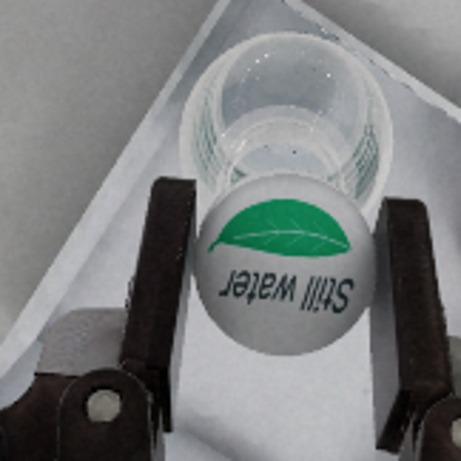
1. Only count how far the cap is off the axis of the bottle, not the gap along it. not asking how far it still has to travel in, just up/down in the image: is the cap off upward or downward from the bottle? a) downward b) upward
a

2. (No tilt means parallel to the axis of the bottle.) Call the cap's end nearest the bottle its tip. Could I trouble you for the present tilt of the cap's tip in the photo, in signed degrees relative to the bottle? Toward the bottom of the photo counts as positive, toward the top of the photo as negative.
+9°

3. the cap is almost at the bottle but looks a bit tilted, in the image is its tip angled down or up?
its tip is angled down.

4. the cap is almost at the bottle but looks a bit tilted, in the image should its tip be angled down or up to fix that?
its tip should be angled up.
